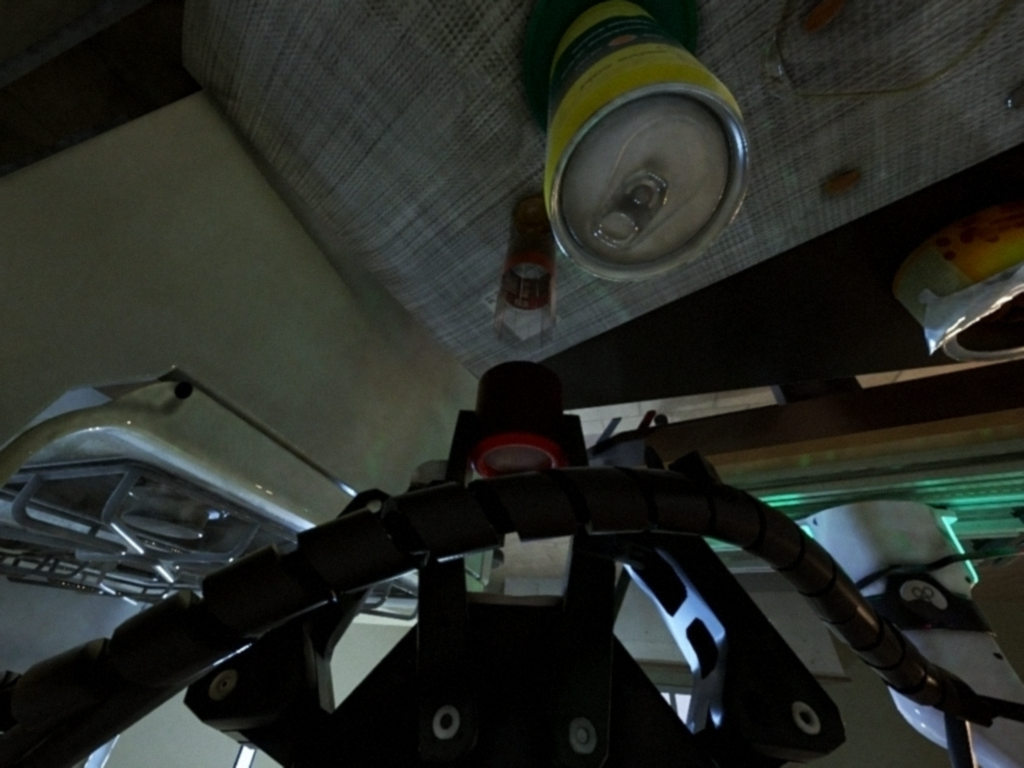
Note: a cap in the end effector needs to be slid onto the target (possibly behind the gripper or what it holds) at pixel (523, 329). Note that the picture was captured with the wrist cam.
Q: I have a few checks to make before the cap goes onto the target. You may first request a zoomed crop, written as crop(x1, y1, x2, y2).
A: crop(380, 260, 640, 520)
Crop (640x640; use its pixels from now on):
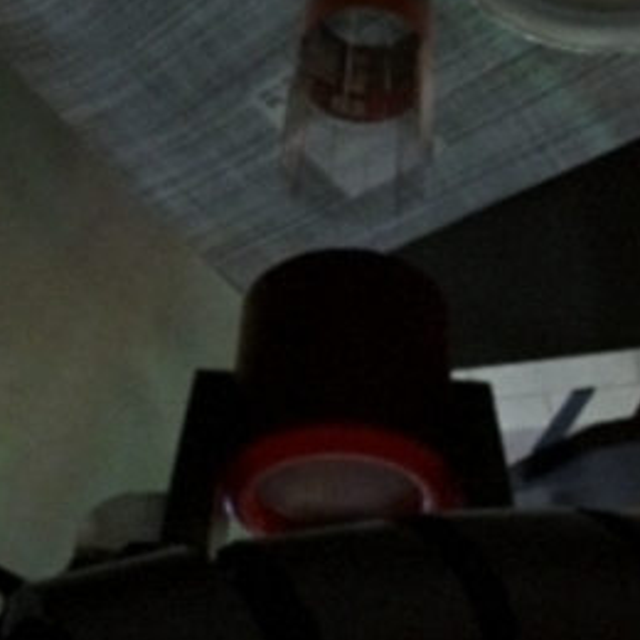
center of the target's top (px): [354, 171]
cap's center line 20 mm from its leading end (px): [343, 410]
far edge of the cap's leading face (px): [339, 385]
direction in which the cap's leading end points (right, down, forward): [0.02, -0.74, 0.67]
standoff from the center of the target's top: 38 mm
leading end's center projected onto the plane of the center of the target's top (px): [356, 179]
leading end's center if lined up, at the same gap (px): [341, 313]
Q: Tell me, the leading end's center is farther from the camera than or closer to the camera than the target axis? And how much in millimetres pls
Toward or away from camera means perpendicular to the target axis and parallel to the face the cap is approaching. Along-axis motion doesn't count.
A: 2 mm farther
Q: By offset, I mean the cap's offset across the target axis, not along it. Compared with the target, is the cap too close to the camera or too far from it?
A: Too far
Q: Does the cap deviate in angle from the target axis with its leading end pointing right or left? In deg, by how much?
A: 3° left
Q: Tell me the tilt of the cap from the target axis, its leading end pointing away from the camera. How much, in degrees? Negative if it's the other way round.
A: 3
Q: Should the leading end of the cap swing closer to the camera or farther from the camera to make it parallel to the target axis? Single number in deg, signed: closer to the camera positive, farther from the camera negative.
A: 3
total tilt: 4°
